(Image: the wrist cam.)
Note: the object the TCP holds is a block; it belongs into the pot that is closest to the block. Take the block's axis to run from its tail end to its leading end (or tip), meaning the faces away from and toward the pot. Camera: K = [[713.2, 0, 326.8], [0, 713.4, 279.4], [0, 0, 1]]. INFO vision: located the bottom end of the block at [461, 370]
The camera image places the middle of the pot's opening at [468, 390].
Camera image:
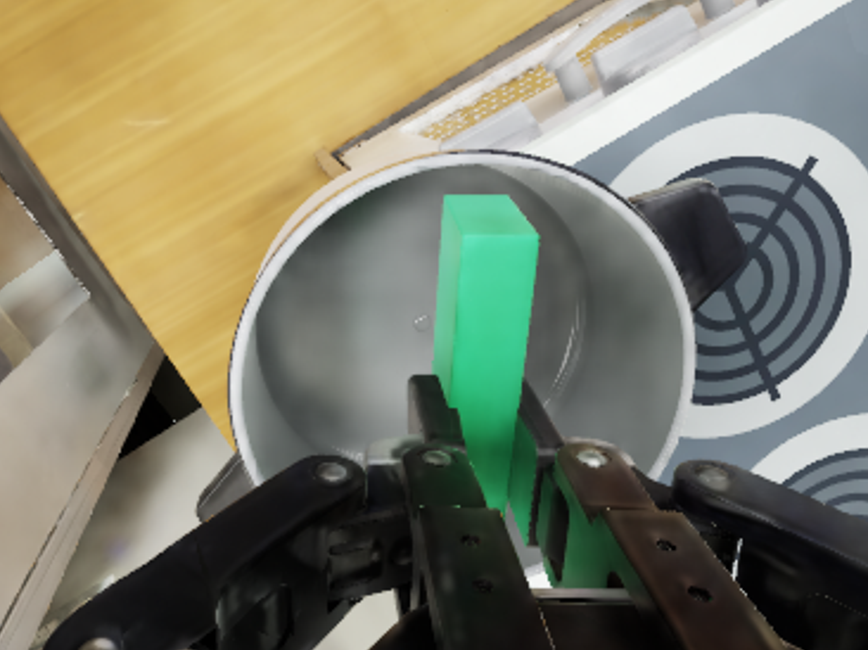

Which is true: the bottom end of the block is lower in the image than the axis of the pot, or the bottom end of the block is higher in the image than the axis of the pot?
higher
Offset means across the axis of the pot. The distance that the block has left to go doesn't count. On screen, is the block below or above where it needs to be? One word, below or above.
above
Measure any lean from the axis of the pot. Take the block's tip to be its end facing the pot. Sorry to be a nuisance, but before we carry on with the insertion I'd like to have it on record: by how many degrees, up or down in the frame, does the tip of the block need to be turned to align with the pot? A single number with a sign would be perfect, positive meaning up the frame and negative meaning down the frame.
-8°
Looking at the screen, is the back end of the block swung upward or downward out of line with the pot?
downward
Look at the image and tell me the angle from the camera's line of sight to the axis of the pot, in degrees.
28
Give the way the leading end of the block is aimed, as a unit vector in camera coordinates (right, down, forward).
[0.01, -0.38, 0.93]
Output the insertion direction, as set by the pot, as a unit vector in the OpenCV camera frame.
[-0.08, -0.24, 0.97]
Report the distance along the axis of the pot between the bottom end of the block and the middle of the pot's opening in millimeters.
8.6 mm
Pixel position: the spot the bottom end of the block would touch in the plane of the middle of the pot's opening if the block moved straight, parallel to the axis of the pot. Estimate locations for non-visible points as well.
[452, 358]
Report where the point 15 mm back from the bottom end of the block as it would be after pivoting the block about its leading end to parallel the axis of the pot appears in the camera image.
[478, 394]
